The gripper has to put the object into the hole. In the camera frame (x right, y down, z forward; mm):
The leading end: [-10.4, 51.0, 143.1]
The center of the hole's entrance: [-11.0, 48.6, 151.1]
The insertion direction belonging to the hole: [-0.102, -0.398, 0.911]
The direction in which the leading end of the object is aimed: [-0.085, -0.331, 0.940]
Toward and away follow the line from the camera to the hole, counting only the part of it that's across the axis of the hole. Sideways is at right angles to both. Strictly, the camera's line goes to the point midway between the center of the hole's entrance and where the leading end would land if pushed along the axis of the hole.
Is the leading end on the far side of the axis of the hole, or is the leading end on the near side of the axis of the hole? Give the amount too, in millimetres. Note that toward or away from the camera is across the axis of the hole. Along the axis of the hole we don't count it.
1.0 mm to the near side
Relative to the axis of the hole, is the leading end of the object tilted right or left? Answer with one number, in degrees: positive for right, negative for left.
1
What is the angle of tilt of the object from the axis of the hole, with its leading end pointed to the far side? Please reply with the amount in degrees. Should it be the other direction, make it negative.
4
